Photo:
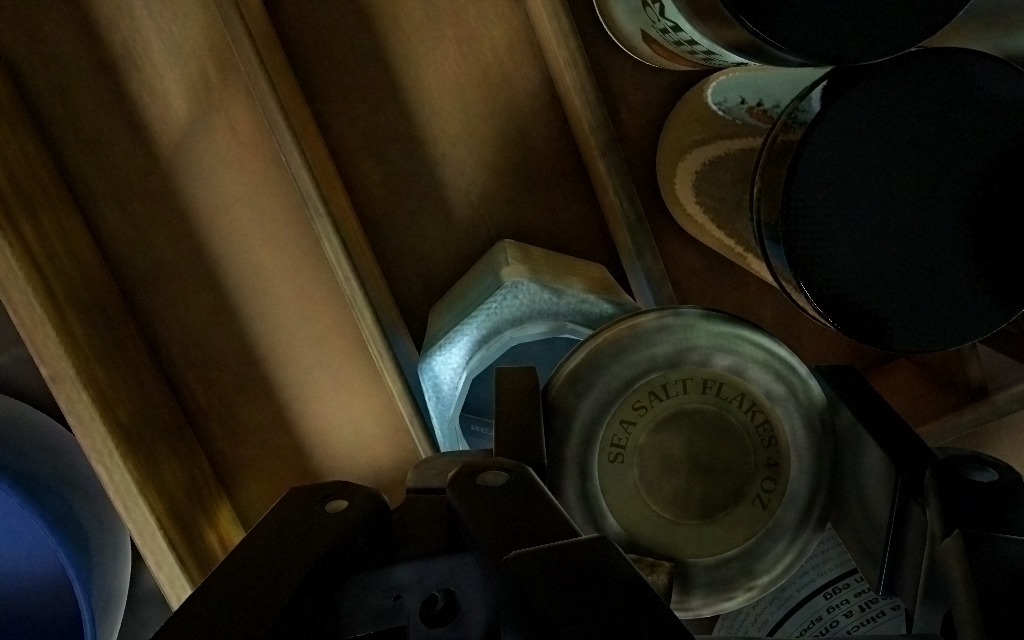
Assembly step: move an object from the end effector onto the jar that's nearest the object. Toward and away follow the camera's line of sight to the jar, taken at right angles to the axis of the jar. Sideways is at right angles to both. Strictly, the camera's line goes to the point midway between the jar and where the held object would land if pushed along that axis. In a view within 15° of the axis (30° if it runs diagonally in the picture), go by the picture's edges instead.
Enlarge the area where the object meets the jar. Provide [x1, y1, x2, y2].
[360, 50, 950, 640]
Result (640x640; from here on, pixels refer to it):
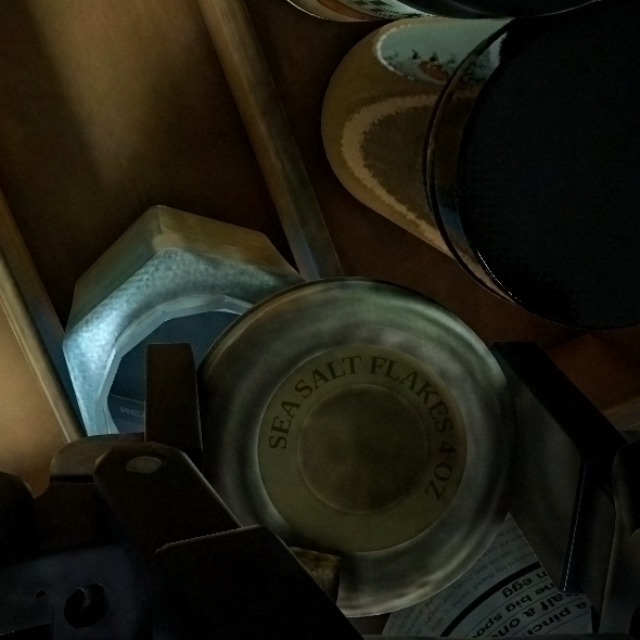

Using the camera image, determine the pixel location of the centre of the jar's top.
[214, 416]

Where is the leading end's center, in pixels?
[345, 443]

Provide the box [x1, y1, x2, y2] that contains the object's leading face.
[179, 277, 510, 605]

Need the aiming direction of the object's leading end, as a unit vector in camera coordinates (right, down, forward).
[-0.04, -0.08, 1.00]

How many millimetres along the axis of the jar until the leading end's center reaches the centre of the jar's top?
31.9 mm

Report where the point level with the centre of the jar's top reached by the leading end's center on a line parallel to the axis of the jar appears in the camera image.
[304, 377]

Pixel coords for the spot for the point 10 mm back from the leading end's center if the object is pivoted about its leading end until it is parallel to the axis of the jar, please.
[361, 469]

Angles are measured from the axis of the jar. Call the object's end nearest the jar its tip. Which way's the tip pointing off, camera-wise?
Away from the camera.
